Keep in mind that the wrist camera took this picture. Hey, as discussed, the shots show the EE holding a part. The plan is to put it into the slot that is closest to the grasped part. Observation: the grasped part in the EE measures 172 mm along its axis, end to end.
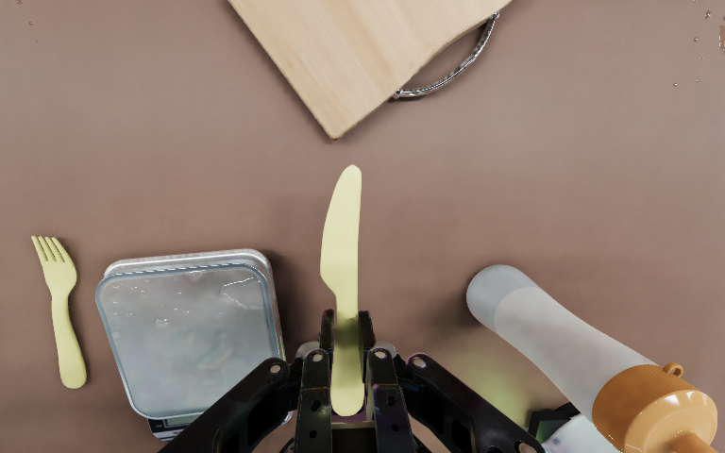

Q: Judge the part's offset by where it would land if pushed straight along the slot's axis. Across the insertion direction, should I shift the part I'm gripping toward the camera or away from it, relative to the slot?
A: I should shift it away from the camera.
